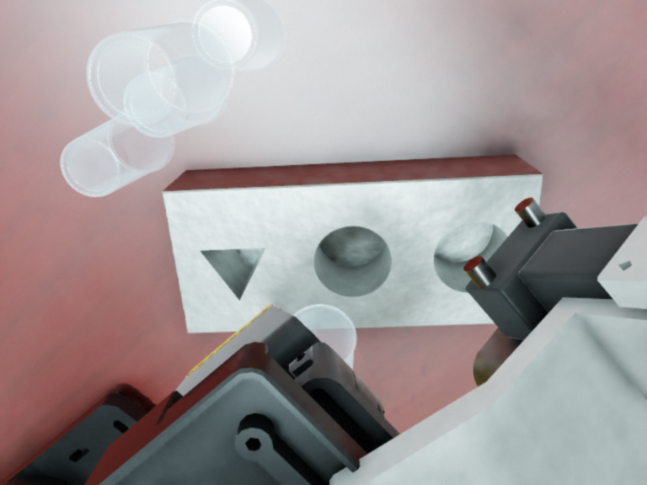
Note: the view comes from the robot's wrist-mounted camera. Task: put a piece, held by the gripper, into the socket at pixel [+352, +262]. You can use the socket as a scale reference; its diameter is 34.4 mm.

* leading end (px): x=320, y=338
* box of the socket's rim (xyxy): [314, 226, 391, 296]
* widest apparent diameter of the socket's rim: 78 px
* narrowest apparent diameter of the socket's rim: 70 px
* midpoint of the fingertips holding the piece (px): x=317, y=381
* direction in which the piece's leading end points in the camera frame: [0.03, -0.24, 0.97]
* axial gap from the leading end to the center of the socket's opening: 16 mm
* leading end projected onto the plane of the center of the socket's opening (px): x=321, y=319
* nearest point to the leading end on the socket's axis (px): x=353, y=278
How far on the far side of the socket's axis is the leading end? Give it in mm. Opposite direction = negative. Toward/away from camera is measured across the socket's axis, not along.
29
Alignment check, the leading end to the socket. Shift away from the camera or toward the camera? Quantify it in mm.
toward, 29 mm
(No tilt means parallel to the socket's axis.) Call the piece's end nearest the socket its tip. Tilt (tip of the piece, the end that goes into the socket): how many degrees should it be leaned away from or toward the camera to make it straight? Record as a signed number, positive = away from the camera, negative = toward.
-8°
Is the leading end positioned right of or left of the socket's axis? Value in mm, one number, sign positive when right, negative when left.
-14
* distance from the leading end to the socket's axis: 32 mm
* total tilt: 8°
